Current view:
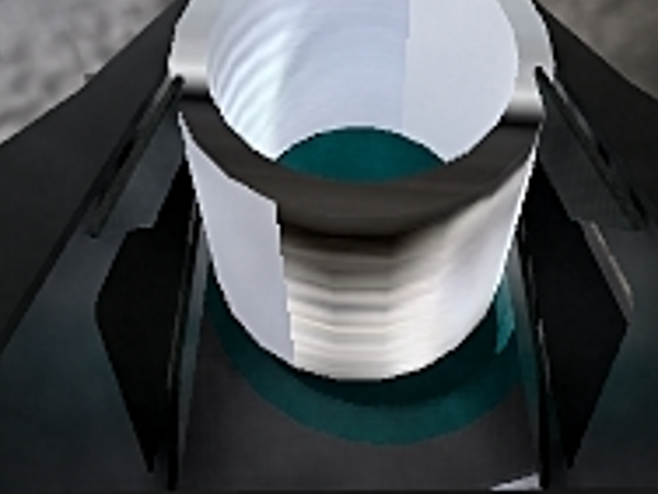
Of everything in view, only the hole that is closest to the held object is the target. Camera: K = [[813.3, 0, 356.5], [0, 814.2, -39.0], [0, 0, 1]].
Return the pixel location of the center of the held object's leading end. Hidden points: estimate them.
(359, 226)
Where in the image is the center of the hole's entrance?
(379, 248)
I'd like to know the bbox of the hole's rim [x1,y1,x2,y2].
[230, 124, 526, 407]
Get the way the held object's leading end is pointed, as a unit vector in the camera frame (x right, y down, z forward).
[-0.01, 0.72, 0.69]
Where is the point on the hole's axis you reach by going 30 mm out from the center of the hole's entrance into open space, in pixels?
(397, 140)
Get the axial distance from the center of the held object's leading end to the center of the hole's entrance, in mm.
6.6
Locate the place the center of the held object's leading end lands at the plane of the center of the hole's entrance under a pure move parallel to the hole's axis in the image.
(356, 246)
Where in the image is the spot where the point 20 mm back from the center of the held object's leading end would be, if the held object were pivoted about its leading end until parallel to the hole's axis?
(368, 153)
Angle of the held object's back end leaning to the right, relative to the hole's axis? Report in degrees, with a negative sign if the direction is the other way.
-3
